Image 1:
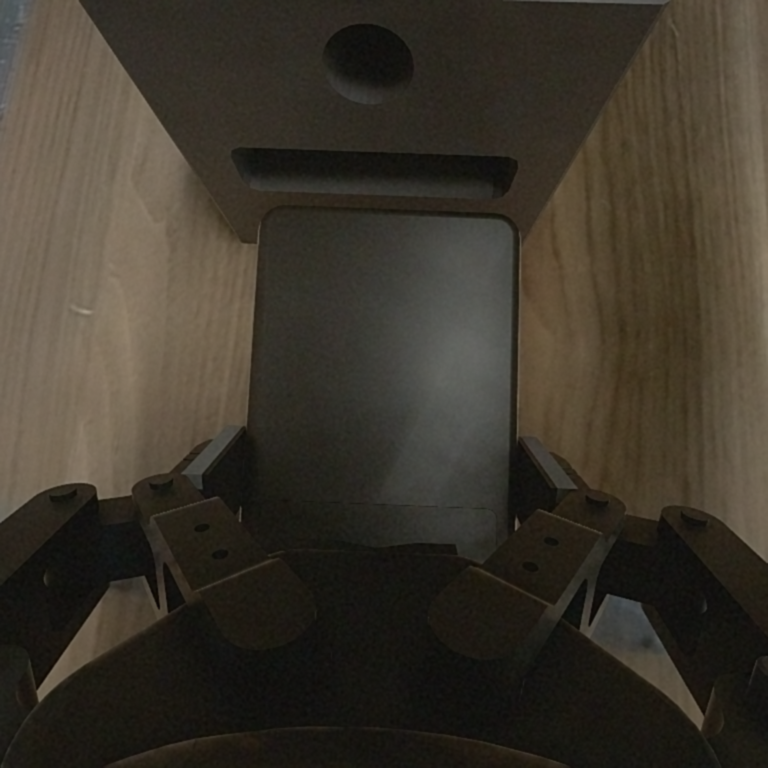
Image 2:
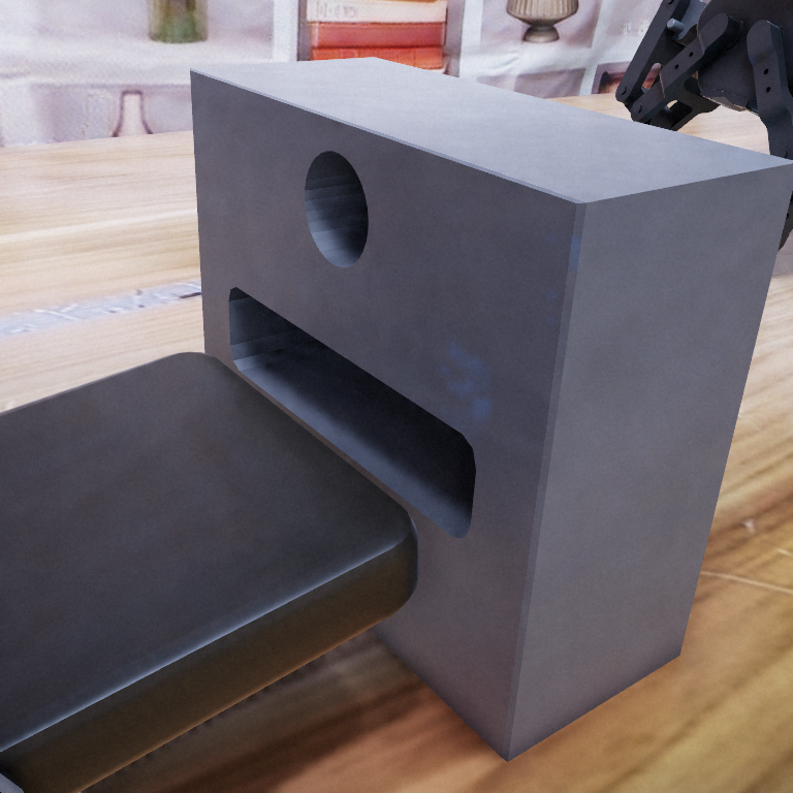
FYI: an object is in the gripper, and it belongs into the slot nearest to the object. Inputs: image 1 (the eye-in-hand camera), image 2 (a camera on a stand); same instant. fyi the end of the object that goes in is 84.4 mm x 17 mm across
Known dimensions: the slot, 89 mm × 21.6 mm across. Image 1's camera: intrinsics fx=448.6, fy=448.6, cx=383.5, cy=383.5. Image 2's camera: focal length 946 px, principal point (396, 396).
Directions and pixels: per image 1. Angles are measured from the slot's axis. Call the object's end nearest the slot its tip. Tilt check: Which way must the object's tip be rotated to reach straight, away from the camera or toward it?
The tip must be rotated 6° away from the camera.
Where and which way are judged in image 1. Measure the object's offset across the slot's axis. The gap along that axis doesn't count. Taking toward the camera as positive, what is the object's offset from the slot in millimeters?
-6.5 mm
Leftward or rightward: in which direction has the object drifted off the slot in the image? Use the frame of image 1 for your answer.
Rightward
